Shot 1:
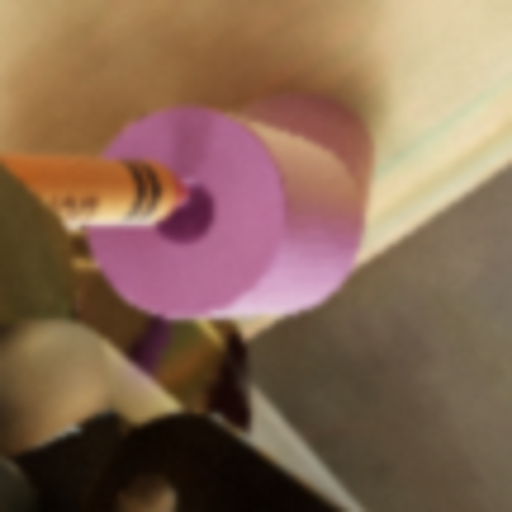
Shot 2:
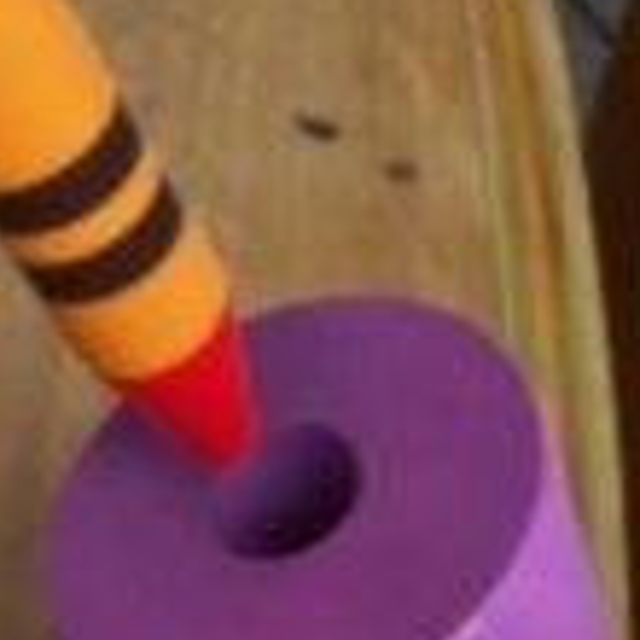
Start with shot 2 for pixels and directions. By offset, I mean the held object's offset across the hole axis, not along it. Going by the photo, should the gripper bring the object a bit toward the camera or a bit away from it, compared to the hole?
A bit toward the camera, 2.3 mm.

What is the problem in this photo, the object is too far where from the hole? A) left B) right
A

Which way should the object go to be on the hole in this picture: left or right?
right

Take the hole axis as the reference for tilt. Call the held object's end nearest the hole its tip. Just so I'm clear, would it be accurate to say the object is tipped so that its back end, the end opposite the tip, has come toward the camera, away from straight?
Yes

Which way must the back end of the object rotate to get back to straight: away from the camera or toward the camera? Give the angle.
Away from the camera, 4.0°
